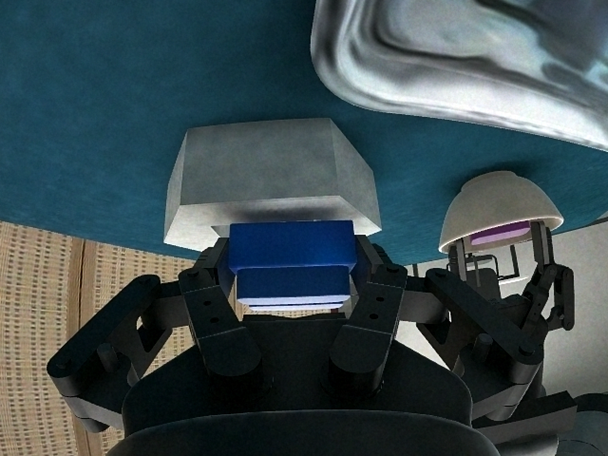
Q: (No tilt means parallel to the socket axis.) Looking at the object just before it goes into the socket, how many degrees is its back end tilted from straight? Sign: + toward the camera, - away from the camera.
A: +5°
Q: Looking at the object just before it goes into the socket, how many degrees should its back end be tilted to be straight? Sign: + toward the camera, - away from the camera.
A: -5°
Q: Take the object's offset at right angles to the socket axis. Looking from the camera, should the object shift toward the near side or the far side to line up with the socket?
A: Far side
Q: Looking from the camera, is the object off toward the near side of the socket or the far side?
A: Near side
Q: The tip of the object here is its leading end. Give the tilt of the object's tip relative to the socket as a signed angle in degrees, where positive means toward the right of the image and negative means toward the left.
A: +2°
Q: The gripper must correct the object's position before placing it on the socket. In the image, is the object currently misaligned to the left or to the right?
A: To the right
